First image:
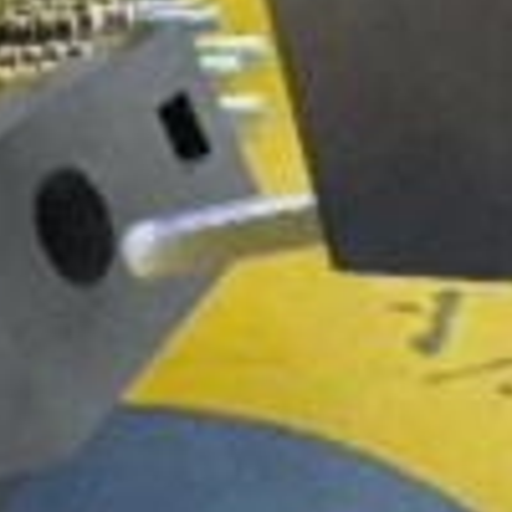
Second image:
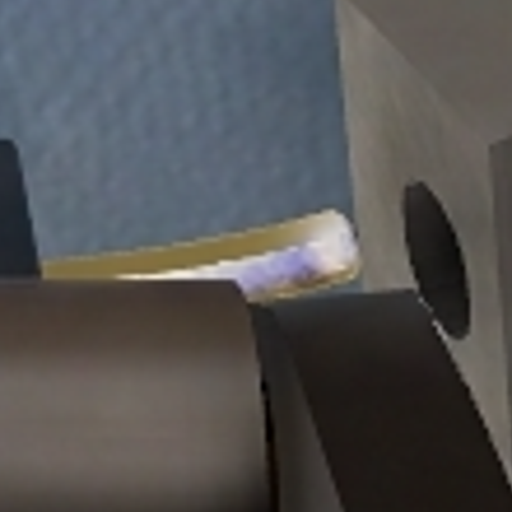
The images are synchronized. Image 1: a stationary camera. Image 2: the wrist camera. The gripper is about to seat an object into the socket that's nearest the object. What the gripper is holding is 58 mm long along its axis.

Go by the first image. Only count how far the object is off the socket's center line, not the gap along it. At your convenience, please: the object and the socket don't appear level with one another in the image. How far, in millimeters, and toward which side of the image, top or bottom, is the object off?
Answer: Toward the bottom, 2.6 mm
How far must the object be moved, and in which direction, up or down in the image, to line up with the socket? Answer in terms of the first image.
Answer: 2.6 mm up
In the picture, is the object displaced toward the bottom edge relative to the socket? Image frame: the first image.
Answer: Yes
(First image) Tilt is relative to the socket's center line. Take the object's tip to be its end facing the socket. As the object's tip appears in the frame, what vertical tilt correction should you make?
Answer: Tip tilted down
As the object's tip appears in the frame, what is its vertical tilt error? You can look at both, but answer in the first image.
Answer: Tip tilted up
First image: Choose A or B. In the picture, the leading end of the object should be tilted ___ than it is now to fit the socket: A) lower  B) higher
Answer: A
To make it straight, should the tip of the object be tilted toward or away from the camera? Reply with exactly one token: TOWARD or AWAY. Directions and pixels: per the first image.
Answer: TOWARD
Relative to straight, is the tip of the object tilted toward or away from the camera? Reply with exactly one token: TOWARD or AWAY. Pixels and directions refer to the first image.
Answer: AWAY
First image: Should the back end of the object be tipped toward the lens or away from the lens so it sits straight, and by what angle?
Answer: Away from the lens, 5°
